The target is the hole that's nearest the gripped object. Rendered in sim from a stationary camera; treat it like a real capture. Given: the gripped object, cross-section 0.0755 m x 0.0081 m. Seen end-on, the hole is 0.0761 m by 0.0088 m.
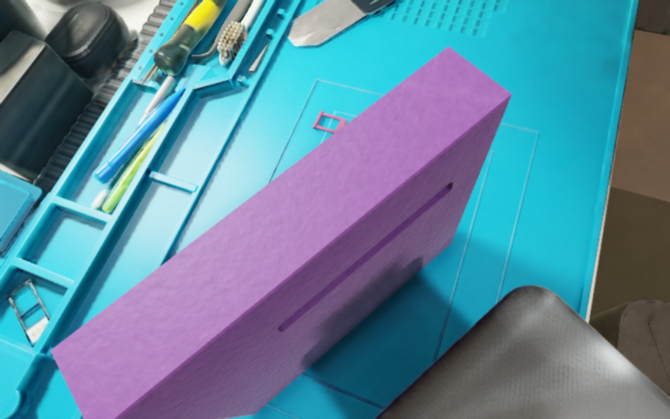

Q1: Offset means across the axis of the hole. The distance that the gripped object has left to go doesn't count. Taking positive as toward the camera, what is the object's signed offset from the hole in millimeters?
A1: +6.0 mm

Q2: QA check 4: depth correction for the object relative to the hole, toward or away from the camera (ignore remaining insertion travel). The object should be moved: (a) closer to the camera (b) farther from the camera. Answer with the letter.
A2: b

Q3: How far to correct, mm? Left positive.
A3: -5.4 mm

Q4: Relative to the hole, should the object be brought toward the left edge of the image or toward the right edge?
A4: It should be brought toward the right edge.
